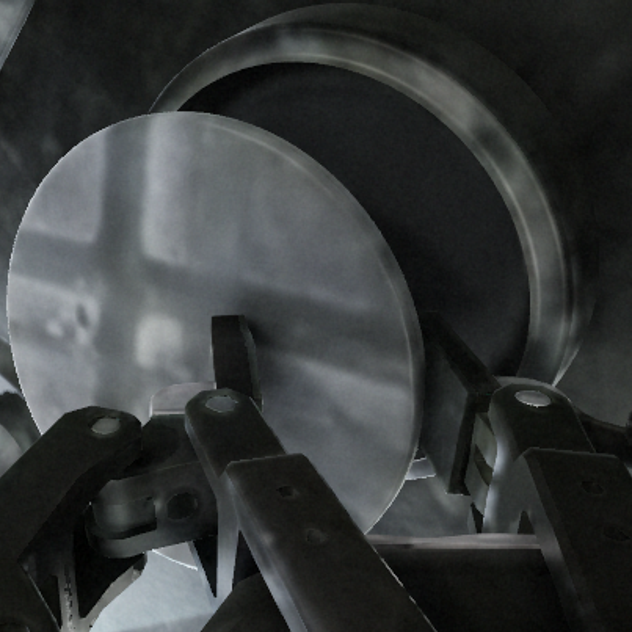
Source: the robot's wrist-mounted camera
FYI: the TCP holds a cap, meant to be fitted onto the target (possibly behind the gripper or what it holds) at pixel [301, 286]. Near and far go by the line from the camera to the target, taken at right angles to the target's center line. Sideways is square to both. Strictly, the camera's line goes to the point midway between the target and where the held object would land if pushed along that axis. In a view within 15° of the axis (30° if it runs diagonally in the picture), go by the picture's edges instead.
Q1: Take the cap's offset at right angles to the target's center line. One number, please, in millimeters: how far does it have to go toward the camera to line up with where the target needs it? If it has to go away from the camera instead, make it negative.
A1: +10.8 mm
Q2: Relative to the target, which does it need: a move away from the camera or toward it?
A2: toward
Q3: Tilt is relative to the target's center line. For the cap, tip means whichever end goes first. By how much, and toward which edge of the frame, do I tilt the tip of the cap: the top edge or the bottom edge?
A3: 6.0° toward the top edge
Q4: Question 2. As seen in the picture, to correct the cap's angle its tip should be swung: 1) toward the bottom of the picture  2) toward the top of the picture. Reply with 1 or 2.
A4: 2
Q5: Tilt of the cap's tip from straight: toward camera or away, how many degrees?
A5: Away, 11.6°
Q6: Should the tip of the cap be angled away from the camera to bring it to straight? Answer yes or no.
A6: no
